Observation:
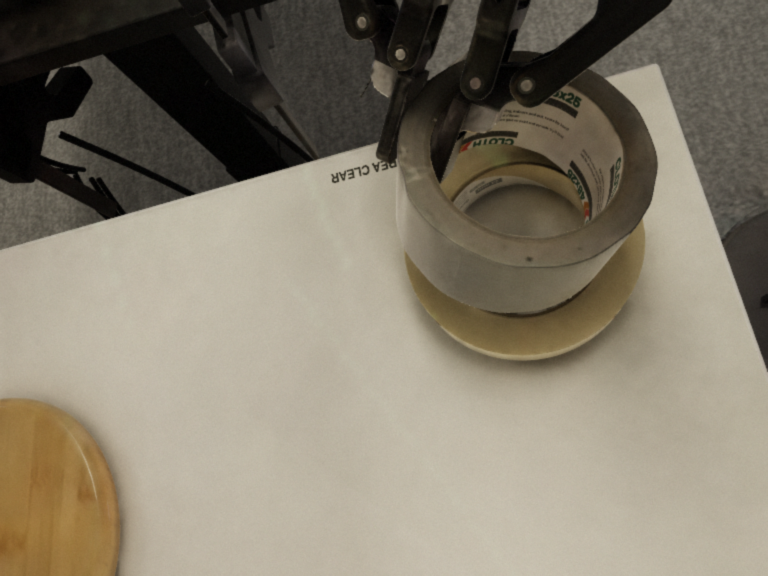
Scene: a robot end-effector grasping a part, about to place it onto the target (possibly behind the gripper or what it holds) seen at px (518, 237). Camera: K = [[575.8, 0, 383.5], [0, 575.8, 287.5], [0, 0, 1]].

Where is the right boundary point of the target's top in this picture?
[645, 224]
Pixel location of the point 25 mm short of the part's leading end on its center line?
[513, 184]
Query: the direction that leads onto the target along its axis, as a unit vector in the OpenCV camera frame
[0.24, 0.23, 0.94]
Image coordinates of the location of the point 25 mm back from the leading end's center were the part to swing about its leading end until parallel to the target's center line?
[501, 192]
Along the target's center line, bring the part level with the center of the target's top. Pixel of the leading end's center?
[505, 223]
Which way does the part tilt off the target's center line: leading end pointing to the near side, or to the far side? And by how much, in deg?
8° to the near side
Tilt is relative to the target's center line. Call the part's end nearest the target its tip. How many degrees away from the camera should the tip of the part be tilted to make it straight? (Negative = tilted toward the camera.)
8°
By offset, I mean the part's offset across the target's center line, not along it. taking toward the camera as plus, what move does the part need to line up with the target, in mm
+7.8 mm
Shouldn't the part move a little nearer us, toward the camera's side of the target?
Yes
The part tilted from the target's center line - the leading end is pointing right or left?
Left
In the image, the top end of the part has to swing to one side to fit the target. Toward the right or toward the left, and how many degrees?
Toward the left, 13°
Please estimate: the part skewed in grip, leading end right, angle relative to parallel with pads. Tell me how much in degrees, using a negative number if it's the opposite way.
+1
